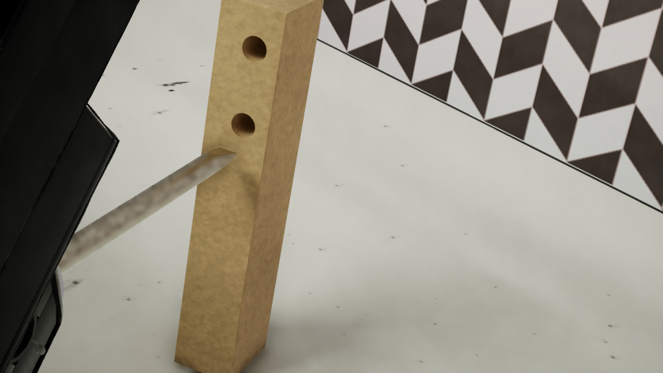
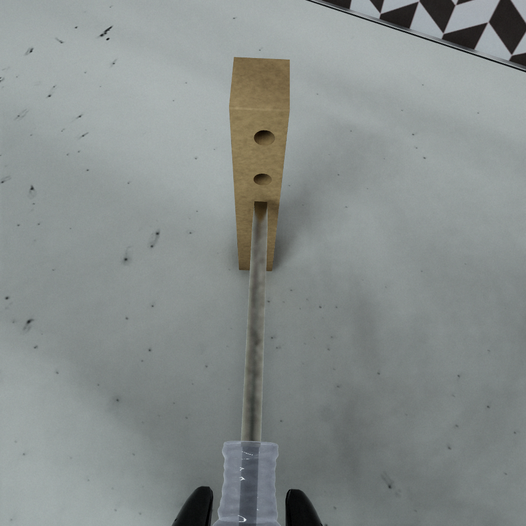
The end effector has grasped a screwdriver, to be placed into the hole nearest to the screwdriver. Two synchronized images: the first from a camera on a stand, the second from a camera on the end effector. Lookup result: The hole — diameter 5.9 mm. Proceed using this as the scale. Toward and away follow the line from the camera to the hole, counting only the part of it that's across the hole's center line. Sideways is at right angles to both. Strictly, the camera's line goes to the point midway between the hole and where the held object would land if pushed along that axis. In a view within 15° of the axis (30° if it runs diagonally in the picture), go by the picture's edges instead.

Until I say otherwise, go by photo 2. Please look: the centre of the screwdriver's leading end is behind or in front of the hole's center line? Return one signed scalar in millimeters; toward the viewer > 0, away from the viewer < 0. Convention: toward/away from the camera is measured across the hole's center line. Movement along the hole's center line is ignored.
-4.6
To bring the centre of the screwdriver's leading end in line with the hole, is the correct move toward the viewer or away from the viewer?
Toward
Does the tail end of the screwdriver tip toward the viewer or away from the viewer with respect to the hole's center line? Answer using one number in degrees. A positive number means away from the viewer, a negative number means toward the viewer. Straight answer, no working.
0
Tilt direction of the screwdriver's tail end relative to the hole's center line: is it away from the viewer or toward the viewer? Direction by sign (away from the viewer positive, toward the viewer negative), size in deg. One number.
0
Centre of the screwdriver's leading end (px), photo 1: [228, 151]
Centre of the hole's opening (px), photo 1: [243, 125]
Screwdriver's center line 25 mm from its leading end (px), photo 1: [171, 187]
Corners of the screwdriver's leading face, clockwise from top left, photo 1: [219, 146], [237, 151], [236, 157], [219, 151]
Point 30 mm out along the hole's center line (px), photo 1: [175, 167]
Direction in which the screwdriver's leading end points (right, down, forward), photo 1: [0.38, -0.32, 0.87]
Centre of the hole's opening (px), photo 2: [262, 179]
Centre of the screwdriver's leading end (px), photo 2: [260, 202]
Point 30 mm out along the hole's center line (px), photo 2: [259, 263]
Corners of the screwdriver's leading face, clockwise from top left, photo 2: [254, 200], [267, 201], [267, 203], [254, 203]
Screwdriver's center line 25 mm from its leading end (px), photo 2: [257, 271]
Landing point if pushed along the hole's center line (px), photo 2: [261, 188]
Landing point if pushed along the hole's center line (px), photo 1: [239, 144]
